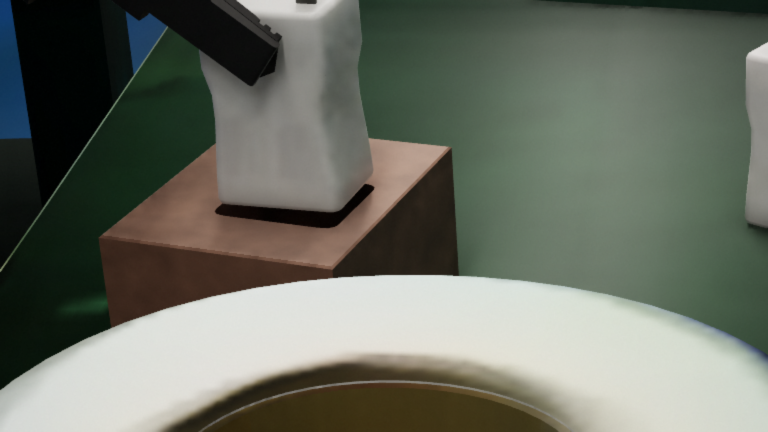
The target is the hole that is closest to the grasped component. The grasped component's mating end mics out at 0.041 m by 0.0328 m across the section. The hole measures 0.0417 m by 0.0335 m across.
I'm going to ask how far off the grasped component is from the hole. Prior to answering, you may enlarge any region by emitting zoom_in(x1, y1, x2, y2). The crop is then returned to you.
zoom_in(150, 0, 450, 300)
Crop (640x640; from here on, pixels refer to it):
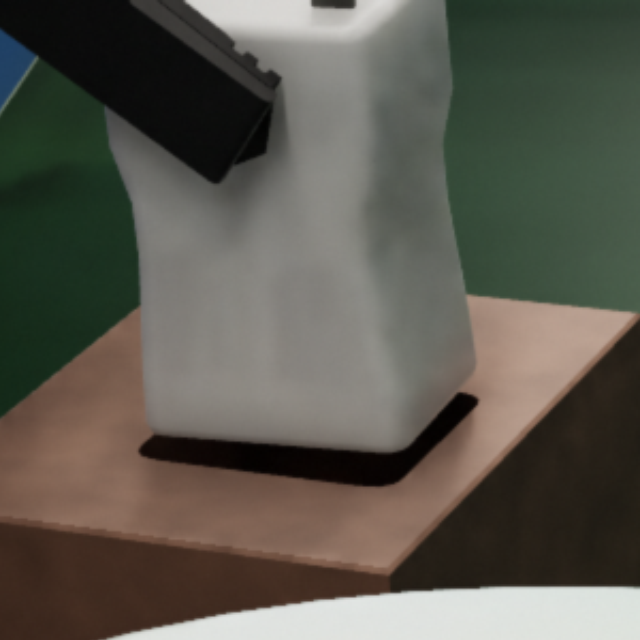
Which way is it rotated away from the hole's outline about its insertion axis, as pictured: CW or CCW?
CCW
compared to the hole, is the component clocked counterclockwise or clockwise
counterclockwise
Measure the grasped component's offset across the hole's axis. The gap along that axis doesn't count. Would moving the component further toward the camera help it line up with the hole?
Yes
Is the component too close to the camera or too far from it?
Too far
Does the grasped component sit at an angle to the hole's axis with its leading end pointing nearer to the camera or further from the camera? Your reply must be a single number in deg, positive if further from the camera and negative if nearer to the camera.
-1
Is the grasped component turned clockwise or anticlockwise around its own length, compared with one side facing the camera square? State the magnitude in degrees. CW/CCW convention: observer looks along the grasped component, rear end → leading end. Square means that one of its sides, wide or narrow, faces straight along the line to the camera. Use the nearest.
25 degrees clockwise
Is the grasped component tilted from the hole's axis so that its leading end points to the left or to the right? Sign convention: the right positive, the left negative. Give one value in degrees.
1
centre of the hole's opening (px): (309, 425)
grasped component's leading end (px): (314, 404)
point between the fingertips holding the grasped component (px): (307, 84)
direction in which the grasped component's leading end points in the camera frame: [0.08, 0.91, 0.41]
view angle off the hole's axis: 66 degrees
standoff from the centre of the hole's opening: 3 mm
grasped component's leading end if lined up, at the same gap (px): (308, 408)
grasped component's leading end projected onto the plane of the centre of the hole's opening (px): (315, 421)
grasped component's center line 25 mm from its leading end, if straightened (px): (299, 244)
